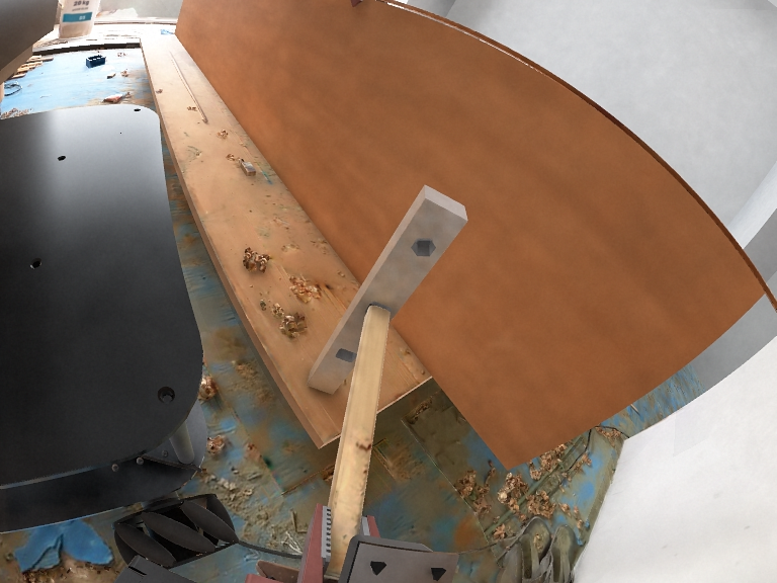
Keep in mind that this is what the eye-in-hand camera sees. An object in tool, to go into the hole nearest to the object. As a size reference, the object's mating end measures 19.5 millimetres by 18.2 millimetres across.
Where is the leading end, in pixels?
x=377, y=313

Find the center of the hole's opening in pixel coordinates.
x=378, y=311

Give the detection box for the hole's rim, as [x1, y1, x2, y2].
[363, 300, 393, 321]

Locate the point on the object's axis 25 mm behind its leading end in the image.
x=374, y=331

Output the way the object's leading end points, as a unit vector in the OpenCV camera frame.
[0.07, -0.53, 0.85]

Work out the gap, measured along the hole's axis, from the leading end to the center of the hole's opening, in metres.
0.004

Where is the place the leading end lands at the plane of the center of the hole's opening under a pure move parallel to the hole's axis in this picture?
x=378, y=310

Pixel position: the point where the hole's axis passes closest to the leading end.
x=377, y=314

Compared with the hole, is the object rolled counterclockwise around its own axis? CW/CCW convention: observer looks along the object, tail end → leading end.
Yes

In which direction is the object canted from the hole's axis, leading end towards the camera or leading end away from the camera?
Away

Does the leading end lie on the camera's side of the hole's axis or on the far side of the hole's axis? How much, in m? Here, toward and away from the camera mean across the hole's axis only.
0.000 m

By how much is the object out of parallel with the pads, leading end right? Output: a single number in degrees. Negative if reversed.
0
